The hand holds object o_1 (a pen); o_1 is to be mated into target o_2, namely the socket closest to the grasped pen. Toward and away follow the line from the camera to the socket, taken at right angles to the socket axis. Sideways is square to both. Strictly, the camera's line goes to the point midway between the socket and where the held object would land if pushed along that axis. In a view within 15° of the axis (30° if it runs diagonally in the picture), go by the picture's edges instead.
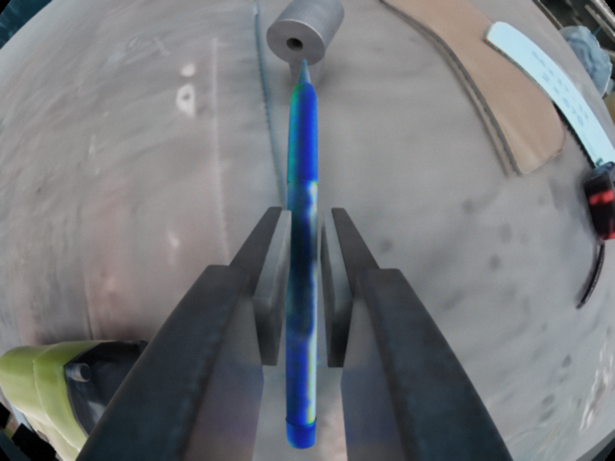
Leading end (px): (304, 60)
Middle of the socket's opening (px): (294, 44)
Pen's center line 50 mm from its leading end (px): (302, 152)
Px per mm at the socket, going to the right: 2.0
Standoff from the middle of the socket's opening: 8 mm
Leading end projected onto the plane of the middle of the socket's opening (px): (310, 50)
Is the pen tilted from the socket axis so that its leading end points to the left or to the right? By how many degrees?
Left, 17.9 degrees
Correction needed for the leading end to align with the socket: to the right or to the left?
Left
